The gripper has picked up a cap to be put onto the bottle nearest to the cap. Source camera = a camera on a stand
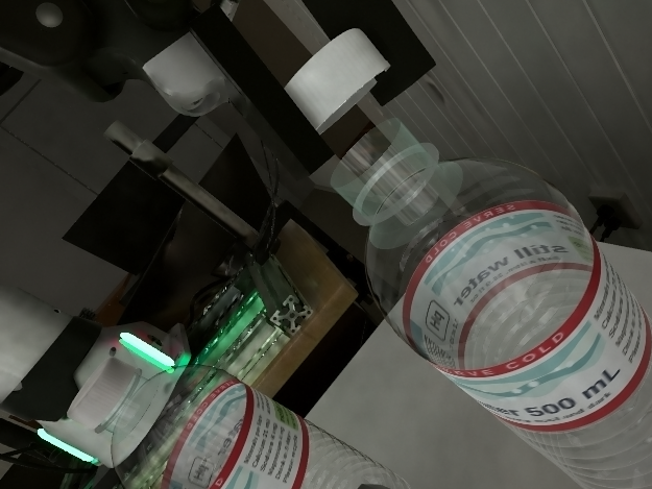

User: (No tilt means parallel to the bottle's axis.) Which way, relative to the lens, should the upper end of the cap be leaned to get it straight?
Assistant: Toward the lens

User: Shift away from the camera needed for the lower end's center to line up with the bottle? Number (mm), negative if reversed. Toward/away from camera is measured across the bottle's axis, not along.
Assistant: -0.3

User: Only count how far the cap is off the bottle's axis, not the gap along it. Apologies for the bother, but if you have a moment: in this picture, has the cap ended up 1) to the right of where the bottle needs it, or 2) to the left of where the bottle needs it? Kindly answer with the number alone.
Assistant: 1

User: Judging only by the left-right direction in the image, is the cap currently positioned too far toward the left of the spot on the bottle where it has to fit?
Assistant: No
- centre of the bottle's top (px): (391, 181)
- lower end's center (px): (345, 107)
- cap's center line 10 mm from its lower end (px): (319, 74)
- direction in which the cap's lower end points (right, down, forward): [0.65, 0.74, 0.16]
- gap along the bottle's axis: 22.3 mm
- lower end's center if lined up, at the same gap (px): (333, 120)
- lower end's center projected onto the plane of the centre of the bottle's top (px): (402, 169)
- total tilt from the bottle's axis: 16°
